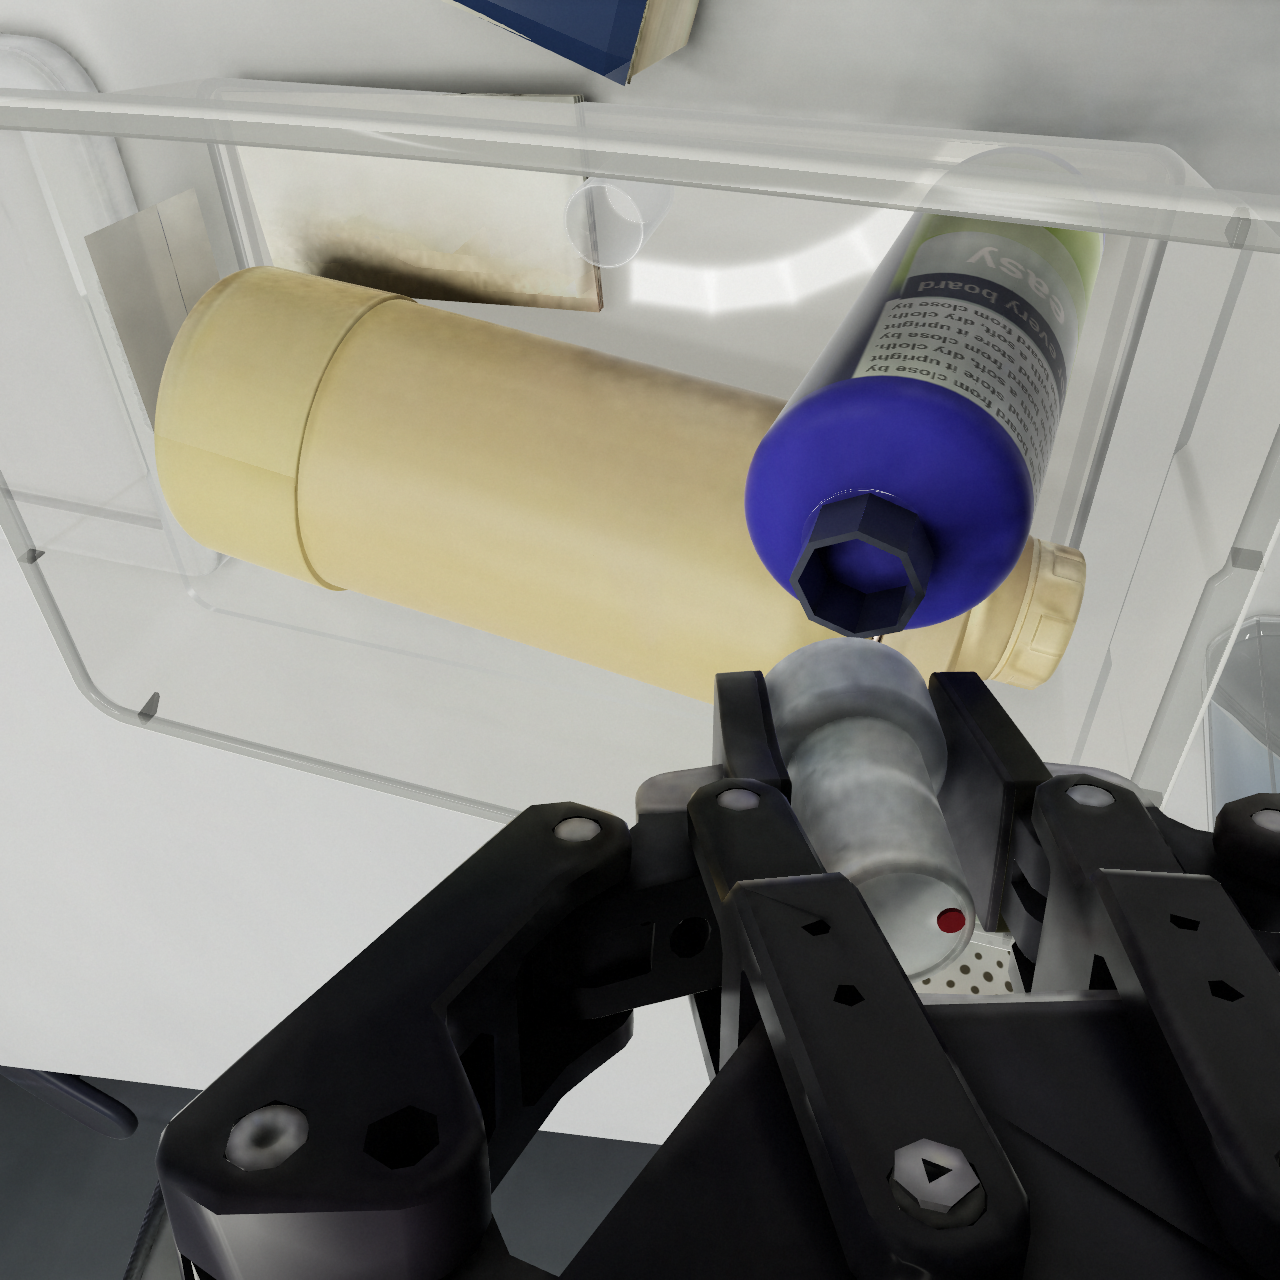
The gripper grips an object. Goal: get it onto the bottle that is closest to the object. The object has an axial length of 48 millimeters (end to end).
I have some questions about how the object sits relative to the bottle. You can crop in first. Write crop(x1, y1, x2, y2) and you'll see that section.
crop(530, 400, 1230, 1100)
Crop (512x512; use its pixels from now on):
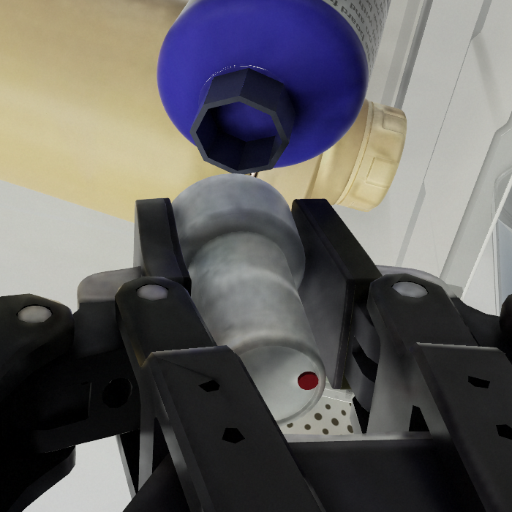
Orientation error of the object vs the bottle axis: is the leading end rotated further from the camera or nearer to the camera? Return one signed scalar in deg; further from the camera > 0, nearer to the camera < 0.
17
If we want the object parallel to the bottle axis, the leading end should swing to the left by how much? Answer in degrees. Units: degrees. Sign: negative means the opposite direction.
-17
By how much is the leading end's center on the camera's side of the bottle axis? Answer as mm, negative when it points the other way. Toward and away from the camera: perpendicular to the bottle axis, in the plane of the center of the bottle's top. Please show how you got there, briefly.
Leading end at (225, 232), bottle at (238, 137)
Gap along the axis ≈ 26.4 mm
Pushed straight on, it lands at (247, 156)
Its miss has a component of 16.0 px further from the camera
Scale that way ≈ 3.41 px/mm
Offset = 16.0 / 3.41 = 4.7 mm
So: -4.7
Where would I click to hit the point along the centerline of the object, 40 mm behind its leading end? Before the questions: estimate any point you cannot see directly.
(267, 354)
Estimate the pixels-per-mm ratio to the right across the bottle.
4.4
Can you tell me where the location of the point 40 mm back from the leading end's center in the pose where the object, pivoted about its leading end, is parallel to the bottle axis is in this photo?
(182, 384)
